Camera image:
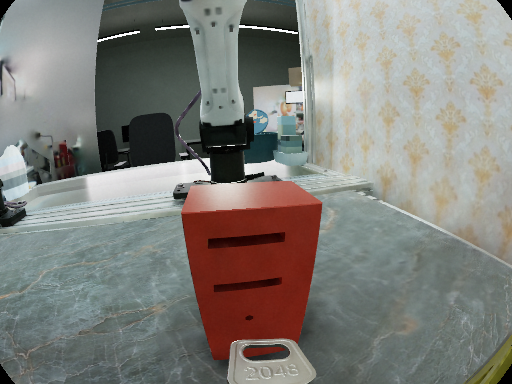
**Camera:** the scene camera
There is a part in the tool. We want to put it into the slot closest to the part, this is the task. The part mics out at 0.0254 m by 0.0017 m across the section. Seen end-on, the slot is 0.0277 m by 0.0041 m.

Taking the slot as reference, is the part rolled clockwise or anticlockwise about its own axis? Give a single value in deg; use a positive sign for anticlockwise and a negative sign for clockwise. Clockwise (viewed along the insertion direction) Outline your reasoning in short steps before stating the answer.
Across its leading end, its midline runs from (232, 340) to (291, 339)
Matched to the slot, that would run from (231, 344) to (292, 335)
So it's rolled about 12° clockwise
So: -12
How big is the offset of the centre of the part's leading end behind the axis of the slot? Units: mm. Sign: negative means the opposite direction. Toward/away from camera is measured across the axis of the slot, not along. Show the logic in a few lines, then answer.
Leading end at (263, 340), slot at (248, 285)
Gap along the axis ≈ 25.1 mm
Pushed straight in, it lands at (249, 291)
Its miss has a component of 5.8 px away from the viewer
Scale that way ≈ 1.76 px/mm
Offset = 5.8 / 1.76 = 3.3 mm
So: 3.3
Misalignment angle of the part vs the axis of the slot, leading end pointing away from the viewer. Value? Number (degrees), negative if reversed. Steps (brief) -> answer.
If it were straight, the part would be seen about 58° from end-on
It's seen about 53° from end-on
Its tail end leans 58 - 53 = 5° toward the viewer, so its leading end points away from the viewer
So: 5
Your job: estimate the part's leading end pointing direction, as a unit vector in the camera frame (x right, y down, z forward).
[-0.17, -0.21, 0.96]
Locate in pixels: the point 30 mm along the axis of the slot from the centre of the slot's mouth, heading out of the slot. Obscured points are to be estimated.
(265, 347)
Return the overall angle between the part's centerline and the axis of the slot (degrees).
5 degrees
